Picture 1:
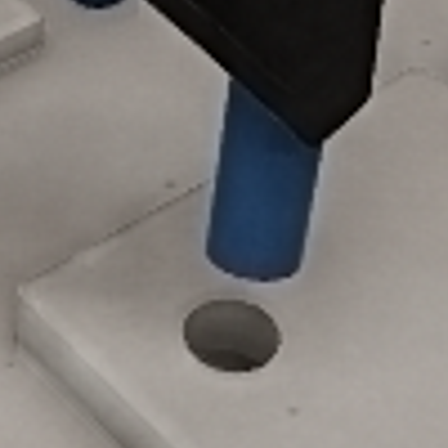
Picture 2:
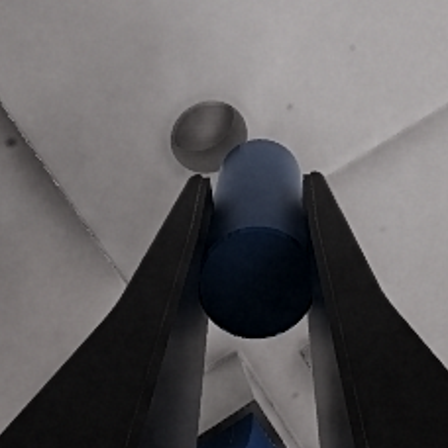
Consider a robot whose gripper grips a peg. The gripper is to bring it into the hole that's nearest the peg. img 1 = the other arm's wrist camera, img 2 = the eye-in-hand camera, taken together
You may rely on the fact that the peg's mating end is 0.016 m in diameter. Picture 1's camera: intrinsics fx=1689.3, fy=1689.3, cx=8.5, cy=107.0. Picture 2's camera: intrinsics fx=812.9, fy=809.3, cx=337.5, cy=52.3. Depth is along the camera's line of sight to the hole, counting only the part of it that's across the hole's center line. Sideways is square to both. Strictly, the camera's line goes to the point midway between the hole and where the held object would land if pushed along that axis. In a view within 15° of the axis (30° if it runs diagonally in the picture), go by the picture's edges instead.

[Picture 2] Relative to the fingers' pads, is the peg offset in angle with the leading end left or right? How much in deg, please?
0°
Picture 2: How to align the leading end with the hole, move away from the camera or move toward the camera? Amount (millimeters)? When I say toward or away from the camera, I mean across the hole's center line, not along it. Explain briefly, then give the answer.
Picture 2: leading end at (260, 178), hole at (209, 137)
Picture 1: leading end at (253, 257), hole at (231, 334)
Let g be the gap along the axis, d the offset away from picture 2's camera, and s the offset to the right in picture 2
s ≈ 4.5 mm
In picture 2 it looks 11.8 mm out along the axis: 0.4 g + 0.92 d - 0.03 s = 11.8
In picture 1 it looks 12.8 mm out along the axis: 0.67 g - 0.56 d - 0.48 s = 12.8
Solving: g = 24.3 mm, d = 2.4 mm
So: Toward, 2.4 mm
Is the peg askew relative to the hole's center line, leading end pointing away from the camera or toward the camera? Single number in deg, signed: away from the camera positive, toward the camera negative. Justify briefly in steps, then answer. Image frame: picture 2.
Leading end at (260, 178)
30 mm back along its center line: (258, 233)
If it were straight, that would be at (307, 250)
The difference has a component of 36.7 px toward the camera
At about 5.35 px/mm, that's 36.7 / 5.35 = 6.9 mm
Its rear end leans asin(6.9 / 30) = 13° that way, so its leading end points away from the camera
So: +13
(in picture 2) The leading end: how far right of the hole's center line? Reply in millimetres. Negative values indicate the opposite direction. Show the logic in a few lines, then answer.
Leading end at (260, 178), hole at (209, 137)
Gap along the axis ≈ 24.4 mm
Pushed straight in, it lands at (232, 135)
Its miss has a component of 20.7 px right
Scale that way ≈ 4.59 px/mm
Offset = 20.7 / 4.59 = 4.5 mm
So: +4.5
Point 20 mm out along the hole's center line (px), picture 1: (241, 254)
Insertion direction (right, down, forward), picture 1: [0.00, 0.76, 0.65]
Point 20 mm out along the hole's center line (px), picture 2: (229, 172)
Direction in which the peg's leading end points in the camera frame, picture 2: [-0.09, -0.14, 0.99]
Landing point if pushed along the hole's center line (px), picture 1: (239, 356)
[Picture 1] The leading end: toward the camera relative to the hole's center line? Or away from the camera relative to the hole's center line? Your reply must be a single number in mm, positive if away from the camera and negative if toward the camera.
-4.7
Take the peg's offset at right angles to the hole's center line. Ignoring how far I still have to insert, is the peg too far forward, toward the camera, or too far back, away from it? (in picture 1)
It's too far forward.
